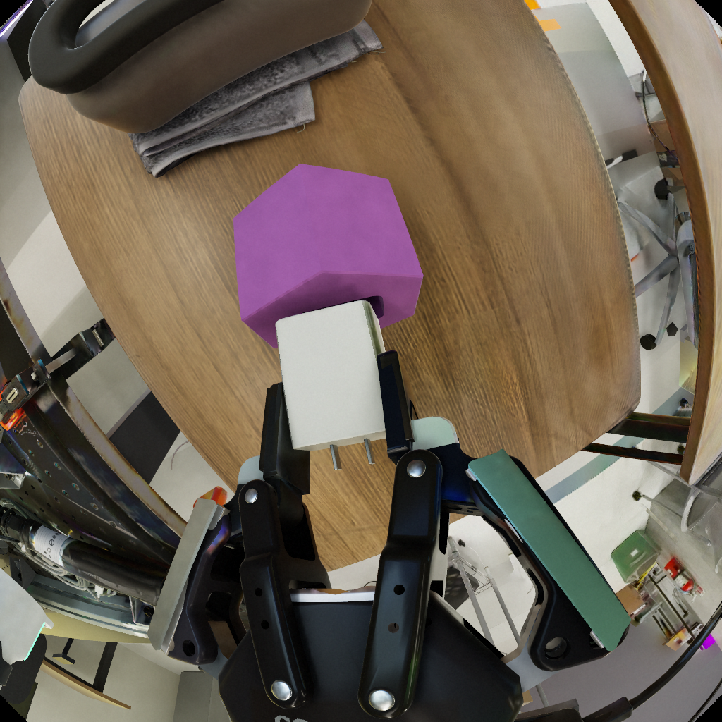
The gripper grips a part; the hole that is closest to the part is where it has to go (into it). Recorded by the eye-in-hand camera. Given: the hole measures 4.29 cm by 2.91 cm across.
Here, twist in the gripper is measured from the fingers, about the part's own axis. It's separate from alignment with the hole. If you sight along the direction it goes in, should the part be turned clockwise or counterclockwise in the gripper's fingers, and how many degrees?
Counterclockwise, 6 degrees
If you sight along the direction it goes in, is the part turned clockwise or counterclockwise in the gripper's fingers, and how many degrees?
Clockwise, 6 degrees
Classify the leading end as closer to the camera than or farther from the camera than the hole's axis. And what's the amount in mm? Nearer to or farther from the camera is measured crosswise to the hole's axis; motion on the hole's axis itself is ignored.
17.8 mm closer
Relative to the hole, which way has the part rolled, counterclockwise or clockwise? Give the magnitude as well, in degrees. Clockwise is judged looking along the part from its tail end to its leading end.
6° counterclockwise
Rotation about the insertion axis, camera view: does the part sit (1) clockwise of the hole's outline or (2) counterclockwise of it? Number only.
2
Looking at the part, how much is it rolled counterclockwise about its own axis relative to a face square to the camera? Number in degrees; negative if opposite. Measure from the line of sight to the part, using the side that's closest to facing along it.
+12
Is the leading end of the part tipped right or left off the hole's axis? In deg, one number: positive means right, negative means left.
+2
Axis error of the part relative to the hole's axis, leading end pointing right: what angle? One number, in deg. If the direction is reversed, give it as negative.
+2
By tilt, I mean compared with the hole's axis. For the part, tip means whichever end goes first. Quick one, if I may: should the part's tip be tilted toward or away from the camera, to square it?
Toward
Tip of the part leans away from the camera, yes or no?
Yes
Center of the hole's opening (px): (337, 317)
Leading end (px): (328, 320)
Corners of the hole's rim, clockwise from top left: (284, 317), (383, 293), (383, 317), (299, 337)
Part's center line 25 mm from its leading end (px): (338, 380)
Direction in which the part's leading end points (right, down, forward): [-0.18, -0.92, 0.33]
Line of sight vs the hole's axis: 68°
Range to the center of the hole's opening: 15.4 cm
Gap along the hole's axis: 7.7 mm
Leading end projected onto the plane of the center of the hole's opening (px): (324, 303)
